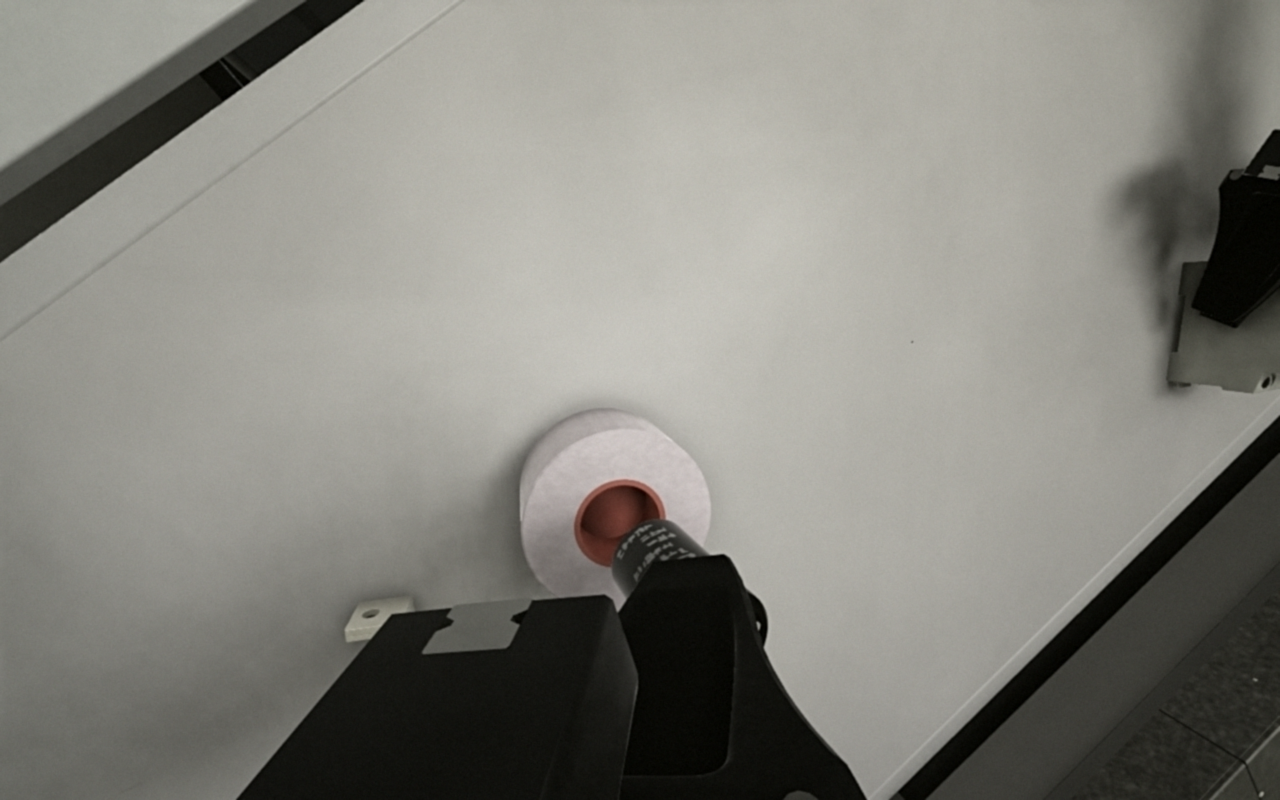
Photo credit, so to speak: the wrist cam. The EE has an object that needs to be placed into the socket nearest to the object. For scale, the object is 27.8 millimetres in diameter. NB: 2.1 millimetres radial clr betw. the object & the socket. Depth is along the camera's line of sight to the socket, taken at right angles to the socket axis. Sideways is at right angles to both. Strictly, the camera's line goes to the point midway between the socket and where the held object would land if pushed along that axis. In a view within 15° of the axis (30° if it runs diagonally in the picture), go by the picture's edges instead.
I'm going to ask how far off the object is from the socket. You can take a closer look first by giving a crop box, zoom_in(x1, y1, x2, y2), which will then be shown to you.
zoom_in(520, 450, 720, 650)
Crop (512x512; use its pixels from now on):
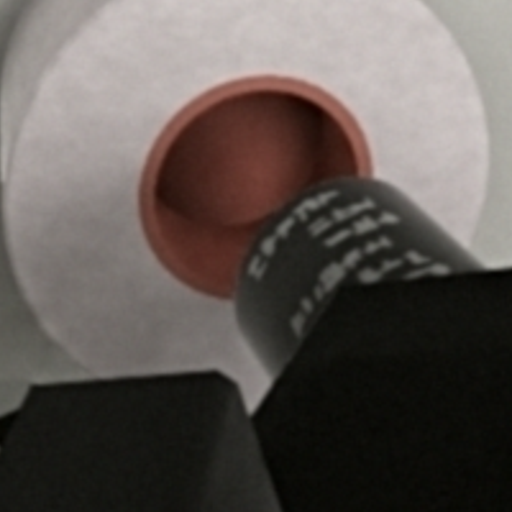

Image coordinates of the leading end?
(332, 274)

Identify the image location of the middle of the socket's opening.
(258, 189)

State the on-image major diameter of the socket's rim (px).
212 px

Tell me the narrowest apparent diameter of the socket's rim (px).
188 px

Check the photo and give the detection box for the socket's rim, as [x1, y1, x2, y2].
[153, 89, 358, 286]

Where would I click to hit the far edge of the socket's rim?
(301, 271)

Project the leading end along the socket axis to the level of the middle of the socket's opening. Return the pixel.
(277, 173)

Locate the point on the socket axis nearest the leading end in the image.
(310, 294)

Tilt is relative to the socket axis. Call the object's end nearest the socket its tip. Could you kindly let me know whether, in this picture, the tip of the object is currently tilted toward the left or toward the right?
The tip is tilted toward the left.

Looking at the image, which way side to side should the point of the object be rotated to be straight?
Right

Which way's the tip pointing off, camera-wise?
Toward the camera.

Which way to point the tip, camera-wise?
Away from the camera.

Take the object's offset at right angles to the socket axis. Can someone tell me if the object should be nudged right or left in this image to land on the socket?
It should be nudged left.

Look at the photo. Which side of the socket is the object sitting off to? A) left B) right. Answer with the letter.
B
